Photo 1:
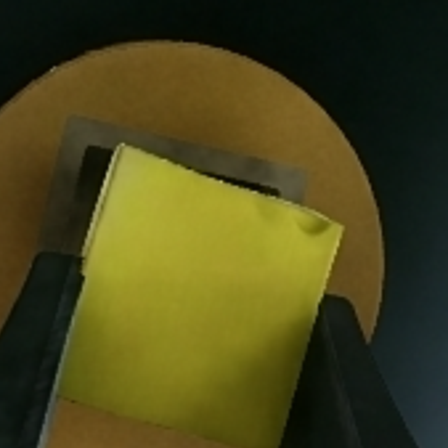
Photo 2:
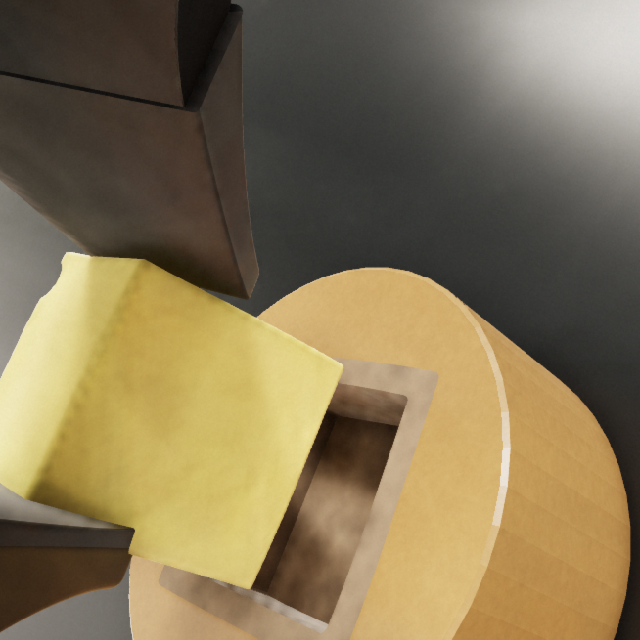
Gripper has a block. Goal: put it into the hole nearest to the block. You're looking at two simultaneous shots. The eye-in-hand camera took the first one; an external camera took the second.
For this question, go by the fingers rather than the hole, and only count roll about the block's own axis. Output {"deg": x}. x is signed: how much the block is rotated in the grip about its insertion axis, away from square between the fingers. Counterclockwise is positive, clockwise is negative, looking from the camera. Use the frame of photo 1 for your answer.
{"deg": -6}

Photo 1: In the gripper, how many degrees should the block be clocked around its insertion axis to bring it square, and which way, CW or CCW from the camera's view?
6° CCW

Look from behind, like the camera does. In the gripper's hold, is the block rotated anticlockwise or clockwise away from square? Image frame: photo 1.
It's rotated clockwise by 6 degrees.

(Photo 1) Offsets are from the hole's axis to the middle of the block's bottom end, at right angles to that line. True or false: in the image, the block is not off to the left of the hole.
True

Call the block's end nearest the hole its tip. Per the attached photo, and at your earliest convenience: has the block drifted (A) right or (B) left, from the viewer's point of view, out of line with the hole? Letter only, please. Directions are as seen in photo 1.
A

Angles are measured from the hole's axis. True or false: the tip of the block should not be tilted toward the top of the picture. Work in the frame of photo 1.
False

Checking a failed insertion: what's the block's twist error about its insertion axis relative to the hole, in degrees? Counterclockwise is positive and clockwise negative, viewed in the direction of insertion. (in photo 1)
-5°

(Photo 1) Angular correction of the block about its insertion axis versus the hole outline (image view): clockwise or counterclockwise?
counterclockwise
